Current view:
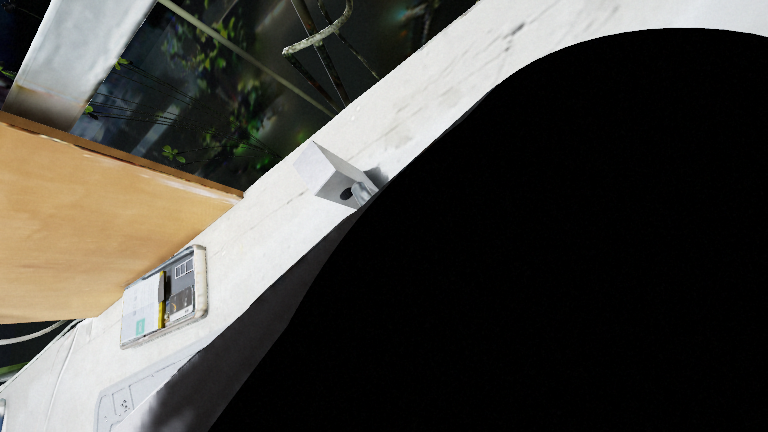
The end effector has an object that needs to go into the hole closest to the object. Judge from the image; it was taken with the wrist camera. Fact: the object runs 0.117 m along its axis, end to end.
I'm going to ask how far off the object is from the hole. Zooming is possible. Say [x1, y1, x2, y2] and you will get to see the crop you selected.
[300, 120, 400, 220]
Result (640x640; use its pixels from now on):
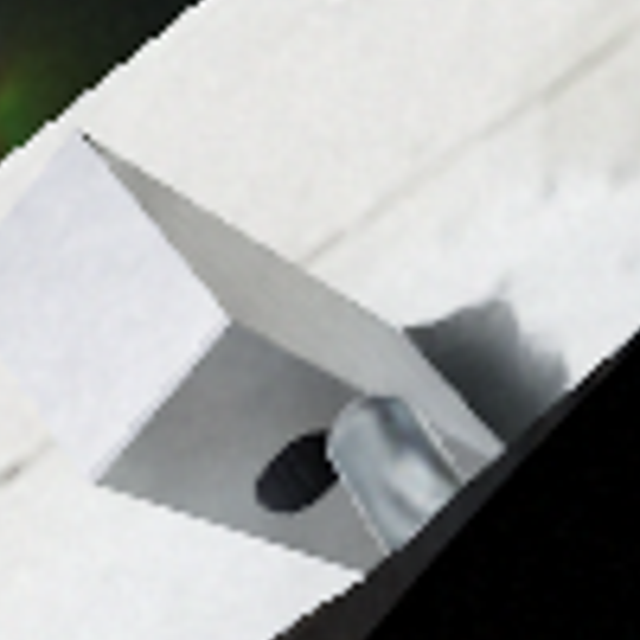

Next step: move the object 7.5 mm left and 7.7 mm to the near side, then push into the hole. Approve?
Not yet. That move goes the wrong way. Tilt the object's back end 6° right and 8° to the far side, pivoting on its leading end. Move the object 7.5 mm left and 7.7 mm to the far side. Then slide it straight in.
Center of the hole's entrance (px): (303,473)
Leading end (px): (366,422)
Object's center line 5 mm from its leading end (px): (389,458)
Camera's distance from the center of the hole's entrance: 14.2 cm
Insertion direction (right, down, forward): [-0.58, -0.70, 0.43]
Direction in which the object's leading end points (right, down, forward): [-0.46, -0.71, 0.54]
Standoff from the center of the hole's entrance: 5.3 mm
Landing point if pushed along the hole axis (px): (336,384)
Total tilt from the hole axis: 10°
